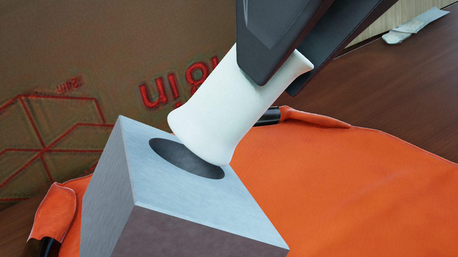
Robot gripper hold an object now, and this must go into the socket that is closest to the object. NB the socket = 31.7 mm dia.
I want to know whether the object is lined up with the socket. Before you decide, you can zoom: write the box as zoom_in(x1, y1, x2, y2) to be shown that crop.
zoom_in(100, 20, 270, 190)
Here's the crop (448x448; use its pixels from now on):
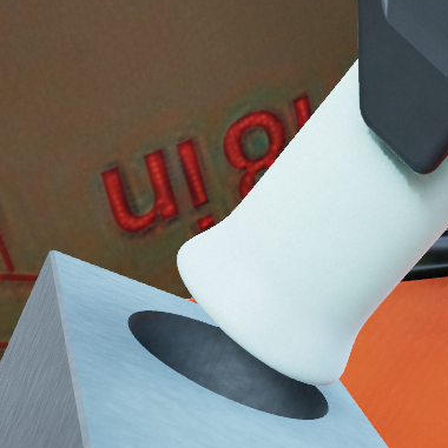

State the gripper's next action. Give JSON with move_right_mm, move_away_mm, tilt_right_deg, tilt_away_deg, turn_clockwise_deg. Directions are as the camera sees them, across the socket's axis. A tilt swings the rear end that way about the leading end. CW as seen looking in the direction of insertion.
{"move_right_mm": -0.6, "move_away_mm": -0.3, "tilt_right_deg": -14, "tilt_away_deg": 6, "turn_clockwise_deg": 0}
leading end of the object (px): (256, 317)
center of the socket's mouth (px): (230, 362)
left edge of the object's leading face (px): (176, 253)
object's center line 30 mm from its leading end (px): (391, 158)
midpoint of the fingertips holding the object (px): (435, 161)
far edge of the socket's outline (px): (242, 337)
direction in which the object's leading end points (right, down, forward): [-0.63, 0.73, 0.25]
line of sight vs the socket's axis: 74.0°
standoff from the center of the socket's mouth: 7.8 mm
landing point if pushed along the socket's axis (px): (234, 364)
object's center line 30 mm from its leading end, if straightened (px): (348, 128)
